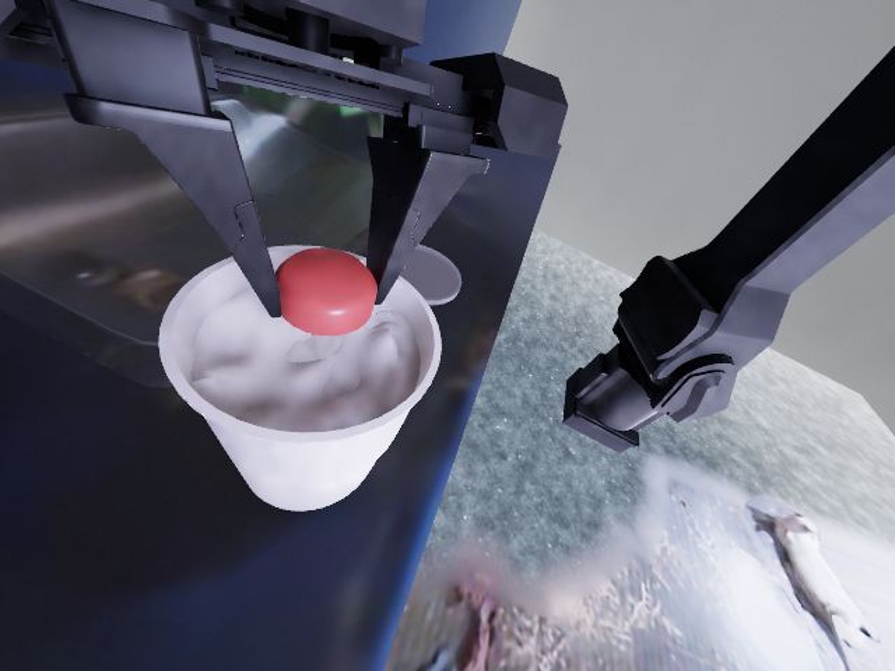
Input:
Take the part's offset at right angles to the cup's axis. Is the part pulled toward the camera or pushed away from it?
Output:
pushed
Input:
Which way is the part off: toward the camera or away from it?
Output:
Away from the camera, 10 mm.
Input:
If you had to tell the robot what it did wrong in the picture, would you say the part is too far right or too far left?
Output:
I'd say it's too far right.
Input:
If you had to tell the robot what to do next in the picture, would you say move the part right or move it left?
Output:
I'd say move it left.
